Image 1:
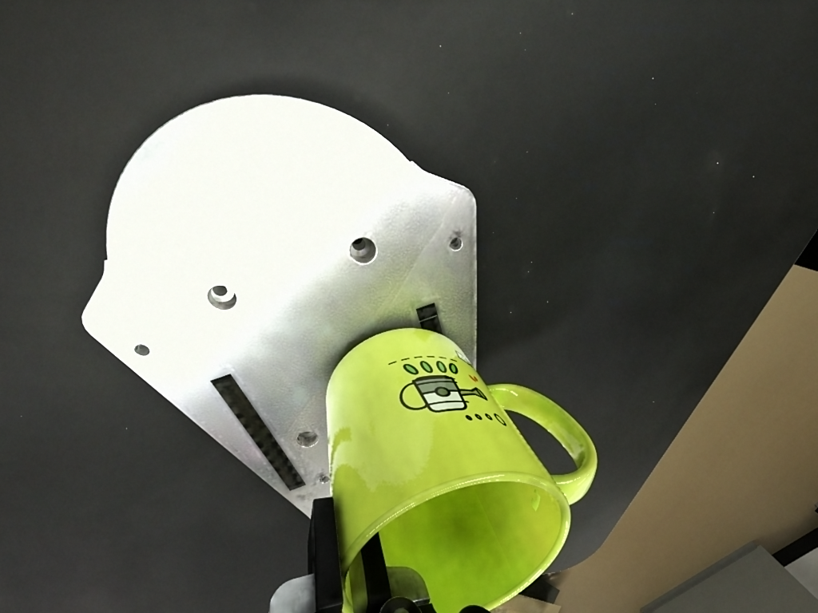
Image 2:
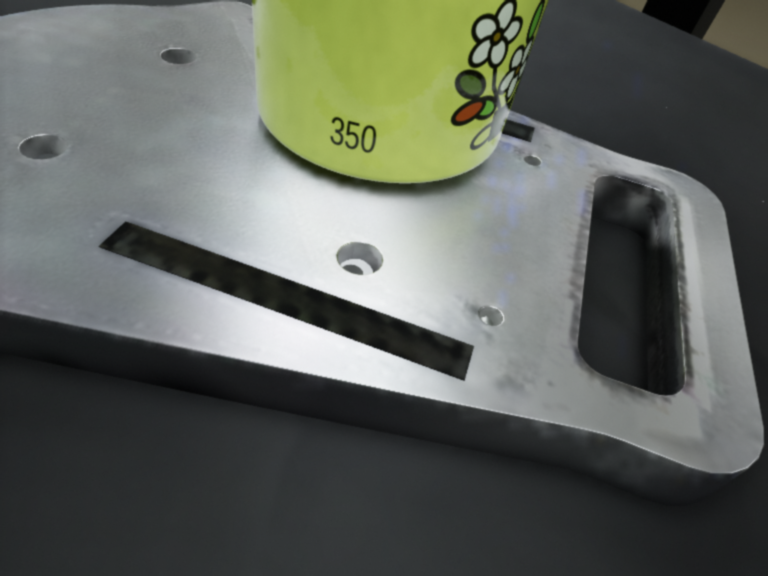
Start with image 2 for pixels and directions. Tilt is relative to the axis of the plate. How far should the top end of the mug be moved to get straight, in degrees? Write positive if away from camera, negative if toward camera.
-2°

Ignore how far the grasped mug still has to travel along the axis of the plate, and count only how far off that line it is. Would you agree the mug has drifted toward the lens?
No

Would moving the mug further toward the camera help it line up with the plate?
Yes

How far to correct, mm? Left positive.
24.5 mm

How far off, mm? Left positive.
-24.5 mm

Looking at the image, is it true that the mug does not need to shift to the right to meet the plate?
Yes
